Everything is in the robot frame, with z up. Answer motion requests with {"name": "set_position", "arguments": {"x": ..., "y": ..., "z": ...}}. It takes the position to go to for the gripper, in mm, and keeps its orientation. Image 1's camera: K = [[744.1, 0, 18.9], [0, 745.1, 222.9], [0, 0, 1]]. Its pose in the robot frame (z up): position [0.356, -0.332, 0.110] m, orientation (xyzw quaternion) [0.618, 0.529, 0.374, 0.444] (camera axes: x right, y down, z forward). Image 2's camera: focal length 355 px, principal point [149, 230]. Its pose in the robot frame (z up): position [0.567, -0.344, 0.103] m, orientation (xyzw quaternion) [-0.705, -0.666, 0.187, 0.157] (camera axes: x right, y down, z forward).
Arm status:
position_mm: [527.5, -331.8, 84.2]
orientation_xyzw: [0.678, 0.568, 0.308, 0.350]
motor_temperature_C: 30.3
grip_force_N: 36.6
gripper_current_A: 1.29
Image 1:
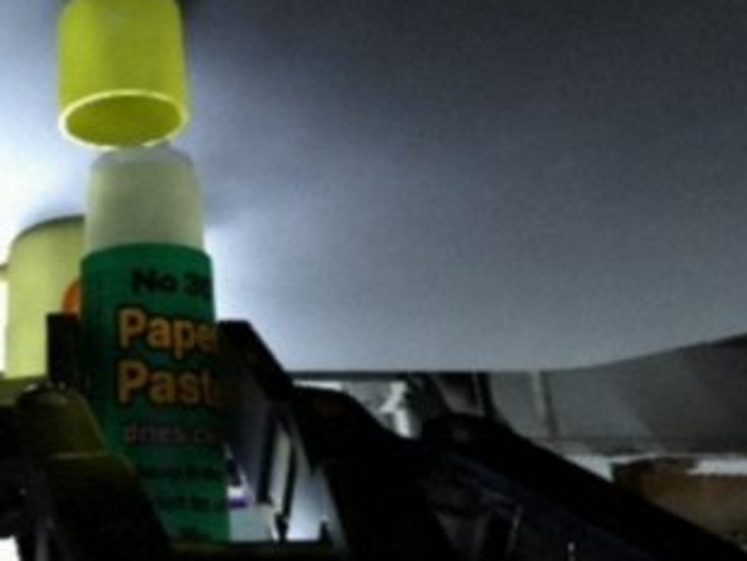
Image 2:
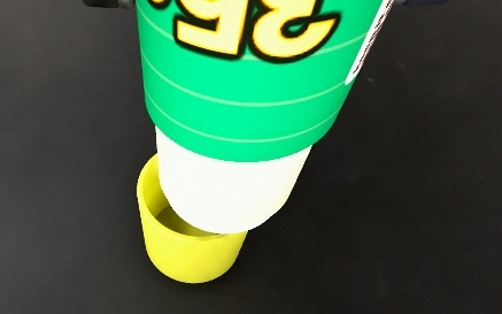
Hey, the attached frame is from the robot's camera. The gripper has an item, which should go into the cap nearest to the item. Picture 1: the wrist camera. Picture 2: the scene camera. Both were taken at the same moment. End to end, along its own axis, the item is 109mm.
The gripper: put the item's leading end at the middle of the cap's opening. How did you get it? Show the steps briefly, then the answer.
Now at [527.5, -331.8, 84.2]
Move by [-6.3, -3.9, -8.9]
x: 527.5 - 6.3 = 521.2
y: -331.8 - 3.9 = -335.7
z: 84.2 - 8.9 = 75.3
Answer: {"name": "set_position", "arguments": {"x": 521.2, "y": -335.7, "z": 75.3}}

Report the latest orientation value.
[0.678, 0.568, 0.308, 0.350]
